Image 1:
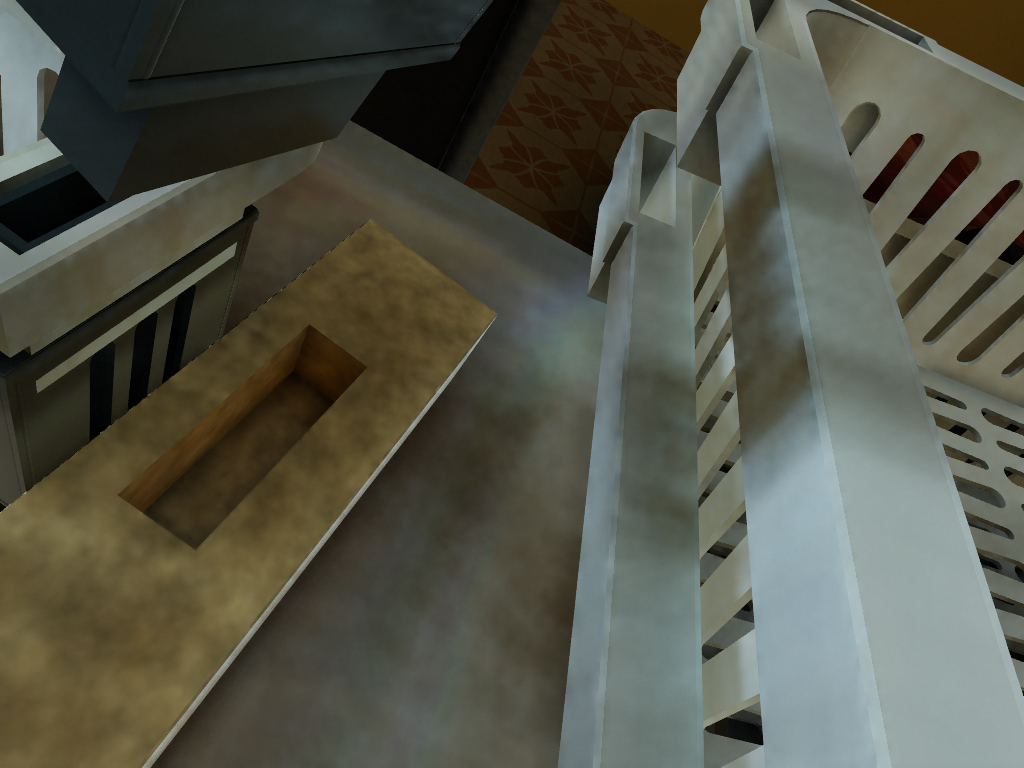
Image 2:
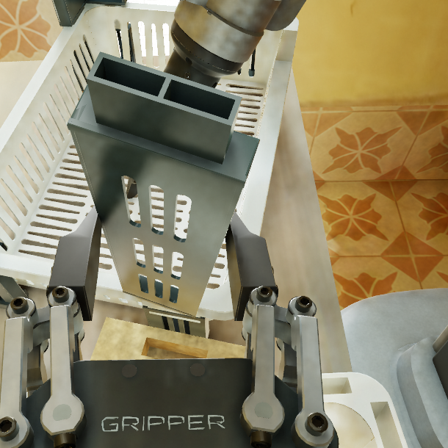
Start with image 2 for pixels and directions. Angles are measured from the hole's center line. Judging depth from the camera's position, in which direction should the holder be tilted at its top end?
Away from the camera's position

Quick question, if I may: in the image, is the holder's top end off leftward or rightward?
It is off 3° rightward.

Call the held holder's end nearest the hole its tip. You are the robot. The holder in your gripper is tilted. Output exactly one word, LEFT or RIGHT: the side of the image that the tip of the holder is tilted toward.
LEFT

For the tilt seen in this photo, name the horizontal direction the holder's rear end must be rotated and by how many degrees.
Left, 3°

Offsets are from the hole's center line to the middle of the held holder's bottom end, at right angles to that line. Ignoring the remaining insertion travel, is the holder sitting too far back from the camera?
Yes.

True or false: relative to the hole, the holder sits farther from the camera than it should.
True

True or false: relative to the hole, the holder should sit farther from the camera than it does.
False

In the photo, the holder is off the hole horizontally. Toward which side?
The left side

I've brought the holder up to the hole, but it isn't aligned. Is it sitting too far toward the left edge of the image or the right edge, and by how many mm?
The left edge, 1.5 mm

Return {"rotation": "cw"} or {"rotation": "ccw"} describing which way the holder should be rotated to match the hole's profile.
{"rotation": "ccw"}

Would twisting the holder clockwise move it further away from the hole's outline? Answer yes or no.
Yes

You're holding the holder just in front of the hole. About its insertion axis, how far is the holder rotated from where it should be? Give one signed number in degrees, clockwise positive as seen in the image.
+5°
